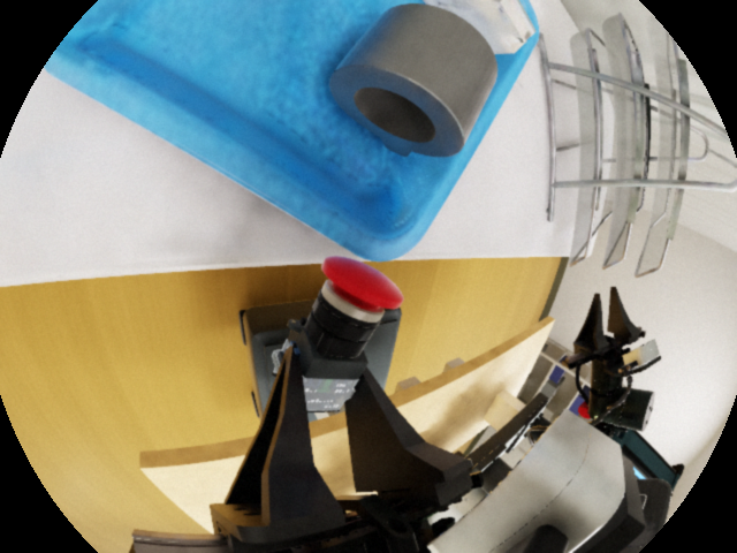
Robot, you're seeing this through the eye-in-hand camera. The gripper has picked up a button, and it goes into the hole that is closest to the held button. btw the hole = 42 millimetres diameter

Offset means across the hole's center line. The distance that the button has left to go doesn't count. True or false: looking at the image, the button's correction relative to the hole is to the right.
False

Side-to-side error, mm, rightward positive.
23 mm

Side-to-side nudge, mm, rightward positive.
-23 mm

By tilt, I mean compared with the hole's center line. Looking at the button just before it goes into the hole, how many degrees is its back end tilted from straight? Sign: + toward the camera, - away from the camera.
-5°

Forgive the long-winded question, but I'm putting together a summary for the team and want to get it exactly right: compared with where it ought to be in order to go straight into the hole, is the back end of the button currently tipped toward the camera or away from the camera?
Away

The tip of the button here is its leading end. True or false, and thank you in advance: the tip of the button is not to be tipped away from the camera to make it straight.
False

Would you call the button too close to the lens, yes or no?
Yes

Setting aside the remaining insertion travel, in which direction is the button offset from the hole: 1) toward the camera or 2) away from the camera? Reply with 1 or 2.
1
